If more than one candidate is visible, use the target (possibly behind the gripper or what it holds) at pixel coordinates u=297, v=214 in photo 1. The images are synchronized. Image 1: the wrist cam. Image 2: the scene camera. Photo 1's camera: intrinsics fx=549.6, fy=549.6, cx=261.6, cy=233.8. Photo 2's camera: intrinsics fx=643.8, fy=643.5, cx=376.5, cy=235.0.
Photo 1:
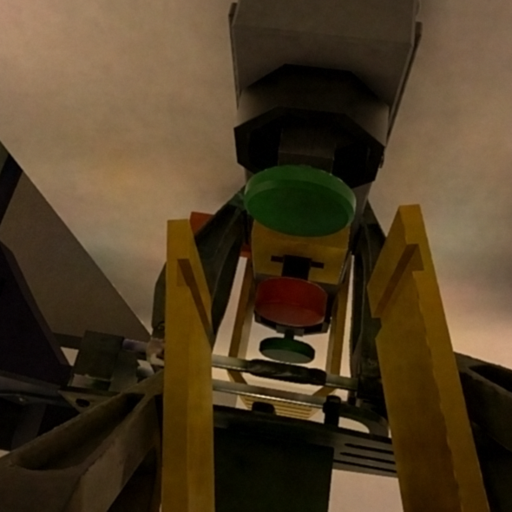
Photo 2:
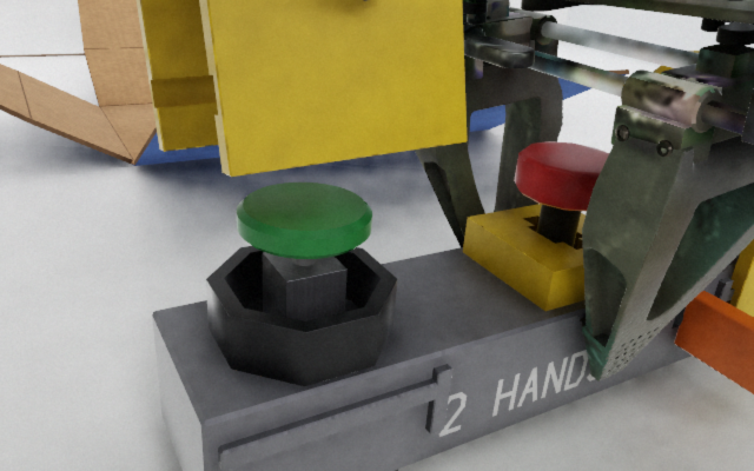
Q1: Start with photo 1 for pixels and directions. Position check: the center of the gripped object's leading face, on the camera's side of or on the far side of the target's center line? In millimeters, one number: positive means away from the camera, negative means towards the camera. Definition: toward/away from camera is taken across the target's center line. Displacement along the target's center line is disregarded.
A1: -1.7
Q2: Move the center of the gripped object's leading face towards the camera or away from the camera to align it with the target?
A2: Away
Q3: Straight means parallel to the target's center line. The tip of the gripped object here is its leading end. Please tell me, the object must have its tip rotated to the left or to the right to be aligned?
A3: To the right.
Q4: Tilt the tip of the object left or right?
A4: Right
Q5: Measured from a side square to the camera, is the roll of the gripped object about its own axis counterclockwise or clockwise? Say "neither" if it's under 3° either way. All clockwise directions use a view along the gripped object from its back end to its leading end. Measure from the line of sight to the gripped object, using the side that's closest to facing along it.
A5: Clockwise
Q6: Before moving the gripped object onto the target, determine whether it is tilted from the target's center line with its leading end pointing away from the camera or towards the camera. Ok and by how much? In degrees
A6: 2.2° away
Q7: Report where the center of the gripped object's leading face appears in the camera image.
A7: x=290, y=257
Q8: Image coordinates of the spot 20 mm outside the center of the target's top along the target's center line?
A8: x=287, y=278
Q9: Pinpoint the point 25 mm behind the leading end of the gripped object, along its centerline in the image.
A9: x=299, y=347
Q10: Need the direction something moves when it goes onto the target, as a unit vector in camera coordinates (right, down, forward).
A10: [0.17, -0.89, 0.43]
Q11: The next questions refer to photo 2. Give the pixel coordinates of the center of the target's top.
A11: x=305, y=204
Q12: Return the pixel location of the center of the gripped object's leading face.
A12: x=299, y=146
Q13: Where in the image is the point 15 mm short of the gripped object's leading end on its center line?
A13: x=292, y=78
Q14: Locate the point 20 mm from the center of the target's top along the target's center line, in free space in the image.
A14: x=307, y=121
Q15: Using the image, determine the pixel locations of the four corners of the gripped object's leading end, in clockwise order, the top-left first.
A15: x=159, y=150, x=340, y=127, x=468, y=141, x=230, y=177
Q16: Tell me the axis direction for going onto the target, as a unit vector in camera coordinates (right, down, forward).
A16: [-0.07, 0.90, 0.43]
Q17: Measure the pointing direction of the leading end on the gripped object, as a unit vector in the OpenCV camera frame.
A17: [0.07, 0.96, 0.26]
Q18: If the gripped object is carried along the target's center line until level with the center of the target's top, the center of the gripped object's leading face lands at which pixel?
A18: x=298, y=205
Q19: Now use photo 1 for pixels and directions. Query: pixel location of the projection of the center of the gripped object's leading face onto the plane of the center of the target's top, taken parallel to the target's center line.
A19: x=298, y=211
